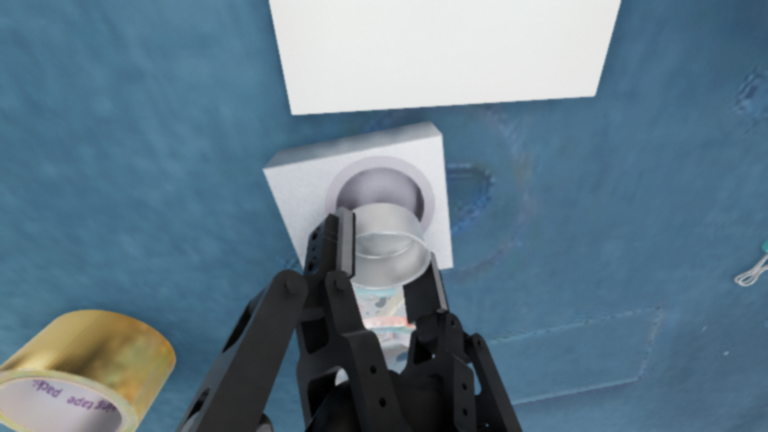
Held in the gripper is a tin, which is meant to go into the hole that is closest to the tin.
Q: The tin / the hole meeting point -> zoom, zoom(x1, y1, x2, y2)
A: zoom(280, 100, 490, 310)
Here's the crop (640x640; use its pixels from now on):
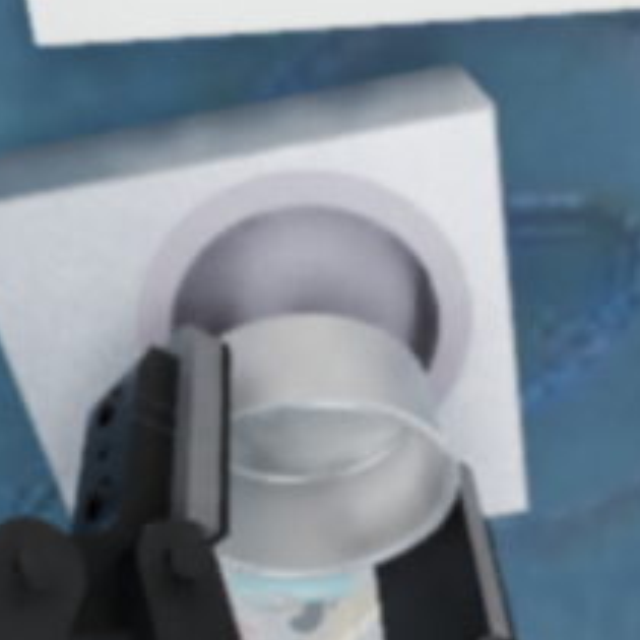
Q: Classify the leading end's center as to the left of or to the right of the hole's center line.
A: Left
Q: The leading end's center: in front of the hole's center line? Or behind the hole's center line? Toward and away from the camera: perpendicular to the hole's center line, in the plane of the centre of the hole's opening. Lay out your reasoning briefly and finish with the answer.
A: Leading end at (300, 402), hole at (305, 333)
Gap along the axis ≈ 7.2 mm
Pushed straight in, it lands at (298, 382)
Its miss has a component of 49.1 px away from the viewer
Scale that way ≈ 4.66 px/mm
Offset = 49.1 / 4.66 = 10.5 mm
So: Behind
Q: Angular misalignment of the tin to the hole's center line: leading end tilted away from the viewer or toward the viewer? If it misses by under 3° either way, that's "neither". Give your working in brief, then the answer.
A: Leading end at (300, 402)
20 mm back along its center line: (308, 493)
If it were straight, that would be at (304, 467)
The difference has a component of 29.6 px away from the viewer
At about 4.87 px/mm, that's 29.6 / 4.87 = 6.1 mm
Its rear end leans asin(6.1 / 20) = 18° that way, so its leading end points toward the viewer
So: Toward
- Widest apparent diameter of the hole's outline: 270 px
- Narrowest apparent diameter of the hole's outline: 239 px
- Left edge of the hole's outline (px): (171, 343)
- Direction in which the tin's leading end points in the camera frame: [-0.08, -0.72, 0.69]
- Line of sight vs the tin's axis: 50°
